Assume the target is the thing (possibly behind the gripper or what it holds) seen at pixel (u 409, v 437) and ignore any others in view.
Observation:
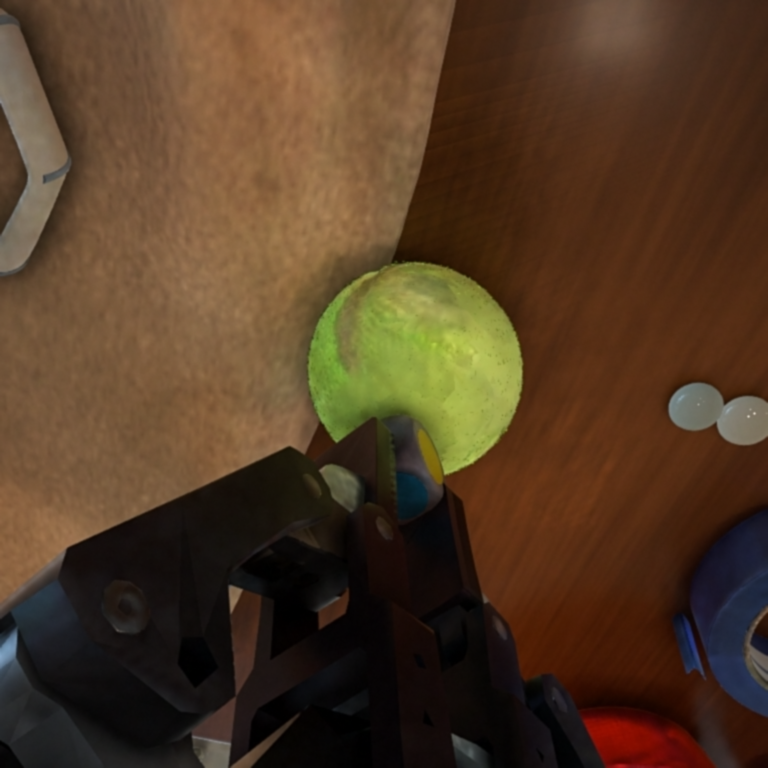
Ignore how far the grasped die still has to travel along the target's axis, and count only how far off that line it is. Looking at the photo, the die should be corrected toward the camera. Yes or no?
Yes

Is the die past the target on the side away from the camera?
Yes
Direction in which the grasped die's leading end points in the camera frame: [0.05, -0.54, 0.84]
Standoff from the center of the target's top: 0.0011 m
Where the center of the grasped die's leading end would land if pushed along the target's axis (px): (397, 442)
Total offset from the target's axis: 0.0037 m
